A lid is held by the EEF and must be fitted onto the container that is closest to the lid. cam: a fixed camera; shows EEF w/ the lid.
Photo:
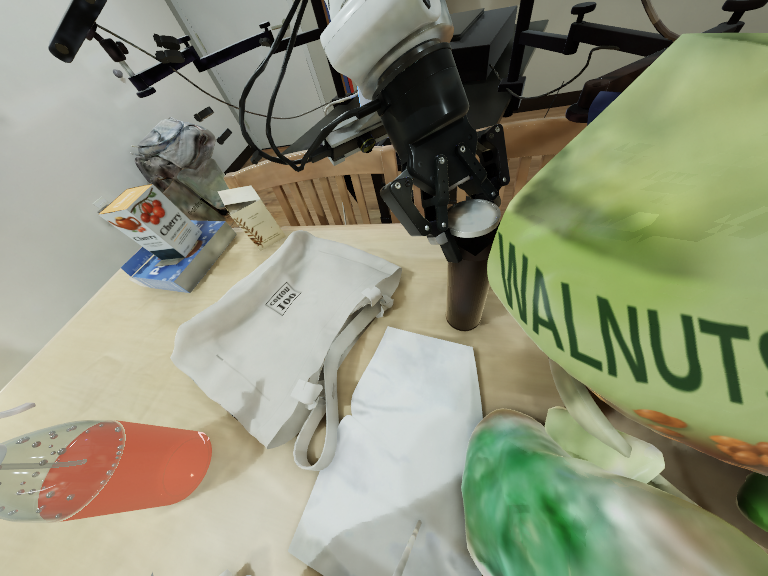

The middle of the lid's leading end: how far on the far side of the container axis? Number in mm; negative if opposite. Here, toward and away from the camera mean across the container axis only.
8.2
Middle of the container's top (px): (473, 242)
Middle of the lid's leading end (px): (470, 220)
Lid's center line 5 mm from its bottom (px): (470, 216)
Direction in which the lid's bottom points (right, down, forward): [0.26, 0.63, 0.73]
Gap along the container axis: 23.4 mm
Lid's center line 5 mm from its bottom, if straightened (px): (470, 216)
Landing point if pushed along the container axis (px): (468, 236)
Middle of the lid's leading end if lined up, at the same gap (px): (476, 226)
